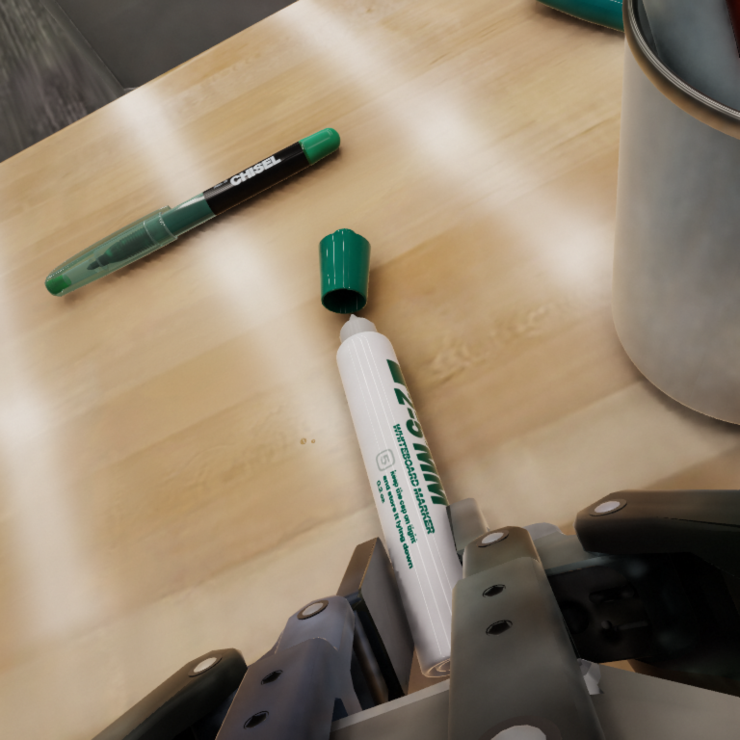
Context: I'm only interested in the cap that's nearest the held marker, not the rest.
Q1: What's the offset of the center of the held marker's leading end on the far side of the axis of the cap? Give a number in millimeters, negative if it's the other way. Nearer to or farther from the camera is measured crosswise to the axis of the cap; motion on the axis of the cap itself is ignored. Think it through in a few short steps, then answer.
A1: Leading end at (352, 315), cap at (344, 301)
Gap along the axis ≈ 5.1 mm
Pushed straight in, it lands at (352, 302)
Its miss has a component of 0.5 px further from the camera
Scale that way ≈ 1.74 px/mm
Offset = 0.5 / 1.74 = 0.3 mm
=> 0.3
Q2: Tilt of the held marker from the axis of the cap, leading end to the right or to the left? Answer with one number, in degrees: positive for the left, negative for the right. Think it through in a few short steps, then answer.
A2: Leading end at (352, 315)
50 mm back along its center line: (392, 443)
If it were straight, that would be at (351, 463)
The difference has a component of 39.8 px to the right
At about 3.61 px/mm, that's 39.8 / 3.61 = 11.0 mm
Its tail end leans asin(11.0 / 50) = 13° that way, so its leading end points to the left
=> 13
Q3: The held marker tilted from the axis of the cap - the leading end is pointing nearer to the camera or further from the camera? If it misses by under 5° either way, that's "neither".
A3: Further
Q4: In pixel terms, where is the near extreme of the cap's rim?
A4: (344, 289)
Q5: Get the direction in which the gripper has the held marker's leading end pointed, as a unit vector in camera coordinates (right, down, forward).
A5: [-0.24, -0.75, 0.62]
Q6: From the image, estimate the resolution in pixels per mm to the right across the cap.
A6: 3.1
